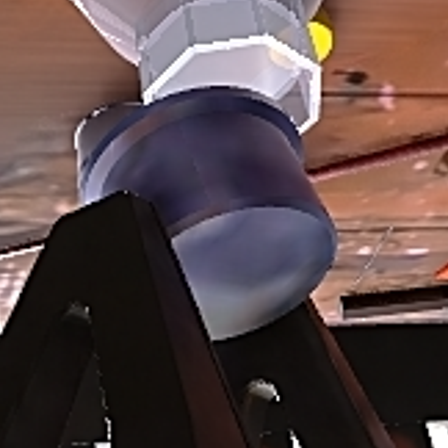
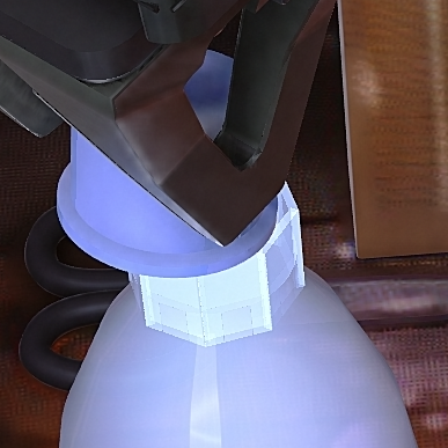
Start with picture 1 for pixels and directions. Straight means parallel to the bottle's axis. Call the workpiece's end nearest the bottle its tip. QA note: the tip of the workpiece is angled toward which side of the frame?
Left
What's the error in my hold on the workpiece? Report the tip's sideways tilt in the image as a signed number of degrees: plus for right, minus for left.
-9°
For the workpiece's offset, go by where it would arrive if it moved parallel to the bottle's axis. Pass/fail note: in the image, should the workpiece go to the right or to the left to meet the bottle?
To the right
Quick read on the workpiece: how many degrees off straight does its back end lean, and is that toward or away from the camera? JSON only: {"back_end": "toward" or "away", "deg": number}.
{"back_end": "toward", "deg": 2}
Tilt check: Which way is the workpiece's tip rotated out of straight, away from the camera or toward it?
The tip is rotated 2° away from the camera.
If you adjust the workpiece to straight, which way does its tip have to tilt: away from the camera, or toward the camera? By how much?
Toward the camera, 2 degrees
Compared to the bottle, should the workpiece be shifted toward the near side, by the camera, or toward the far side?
Toward the near side, 4.9 mm.
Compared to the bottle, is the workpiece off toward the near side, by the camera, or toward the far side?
Toward the far side, 4.9 mm.
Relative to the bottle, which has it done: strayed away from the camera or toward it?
away
